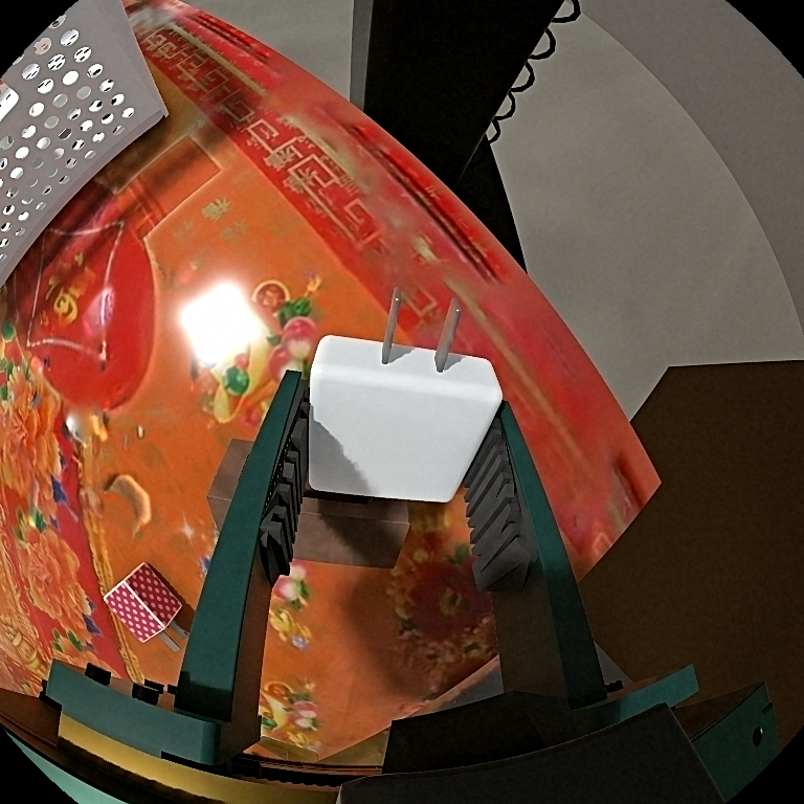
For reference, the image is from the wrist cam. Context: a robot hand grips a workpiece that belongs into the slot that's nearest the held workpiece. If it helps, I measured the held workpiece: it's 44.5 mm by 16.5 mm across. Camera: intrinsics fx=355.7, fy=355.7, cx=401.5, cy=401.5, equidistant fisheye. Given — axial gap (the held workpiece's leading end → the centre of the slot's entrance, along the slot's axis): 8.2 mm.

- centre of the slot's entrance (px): (307, 476)
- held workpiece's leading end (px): (381, 479)
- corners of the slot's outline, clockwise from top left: (250, 449), (374, 466), (372, 505), (236, 486)
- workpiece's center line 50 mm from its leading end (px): (416, 344)
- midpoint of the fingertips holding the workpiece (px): (393, 421)
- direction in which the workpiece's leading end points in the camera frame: [-0.19, 0.75, 0.64]
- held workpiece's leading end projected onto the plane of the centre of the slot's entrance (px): (378, 495)

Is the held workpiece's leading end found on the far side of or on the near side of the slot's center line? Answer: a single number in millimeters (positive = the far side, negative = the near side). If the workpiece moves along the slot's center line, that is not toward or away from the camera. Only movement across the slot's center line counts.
-4.7

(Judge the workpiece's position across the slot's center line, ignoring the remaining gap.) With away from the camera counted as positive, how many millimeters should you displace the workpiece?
4.7 mm

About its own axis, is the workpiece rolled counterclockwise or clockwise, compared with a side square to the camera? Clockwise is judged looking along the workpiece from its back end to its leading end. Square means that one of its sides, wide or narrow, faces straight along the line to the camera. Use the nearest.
counterclockwise

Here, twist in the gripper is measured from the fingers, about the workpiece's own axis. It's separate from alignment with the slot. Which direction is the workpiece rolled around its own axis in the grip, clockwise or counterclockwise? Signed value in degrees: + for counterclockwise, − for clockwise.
-0.1

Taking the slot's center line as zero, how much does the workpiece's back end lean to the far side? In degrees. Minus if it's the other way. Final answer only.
-4.8

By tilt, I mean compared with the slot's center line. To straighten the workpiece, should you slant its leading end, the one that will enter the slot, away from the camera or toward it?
toward

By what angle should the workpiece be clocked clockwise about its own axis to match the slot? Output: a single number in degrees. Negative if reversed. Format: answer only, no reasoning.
0.6

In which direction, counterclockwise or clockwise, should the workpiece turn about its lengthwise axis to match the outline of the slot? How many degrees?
clockwise, 0.6°

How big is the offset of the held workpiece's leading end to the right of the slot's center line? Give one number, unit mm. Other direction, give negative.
24.3

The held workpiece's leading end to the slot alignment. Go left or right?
left
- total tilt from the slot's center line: 4.8°
